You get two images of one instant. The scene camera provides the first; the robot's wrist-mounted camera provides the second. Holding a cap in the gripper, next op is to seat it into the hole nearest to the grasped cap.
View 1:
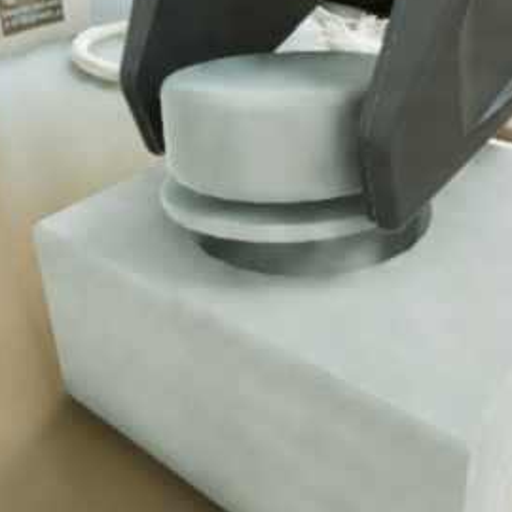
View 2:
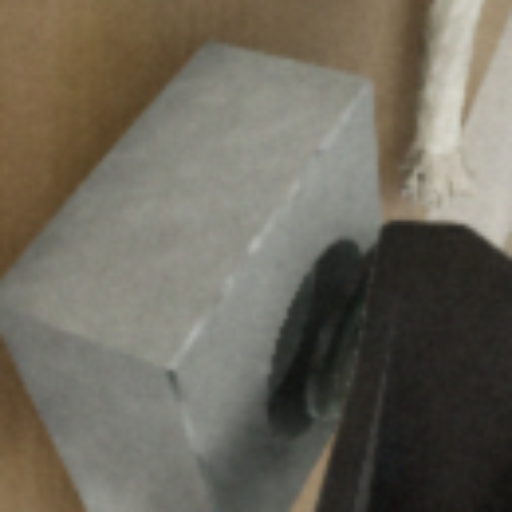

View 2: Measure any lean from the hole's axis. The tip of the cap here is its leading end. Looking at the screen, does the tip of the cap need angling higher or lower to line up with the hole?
Lower

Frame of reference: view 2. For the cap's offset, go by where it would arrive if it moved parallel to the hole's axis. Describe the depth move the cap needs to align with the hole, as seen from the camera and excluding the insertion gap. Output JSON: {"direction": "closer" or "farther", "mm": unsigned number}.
{"direction": "closer", "mm": 1.7}

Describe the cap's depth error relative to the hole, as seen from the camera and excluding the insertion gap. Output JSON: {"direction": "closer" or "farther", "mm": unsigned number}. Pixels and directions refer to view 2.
{"direction": "farther", "mm": 1.7}

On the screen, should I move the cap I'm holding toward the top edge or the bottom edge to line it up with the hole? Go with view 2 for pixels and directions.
bottom

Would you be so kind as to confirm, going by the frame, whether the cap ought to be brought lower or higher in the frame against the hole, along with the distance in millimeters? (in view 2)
Lower, 4.5 mm

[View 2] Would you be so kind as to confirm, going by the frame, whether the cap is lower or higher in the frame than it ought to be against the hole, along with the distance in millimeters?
Higher, 4.5 mm
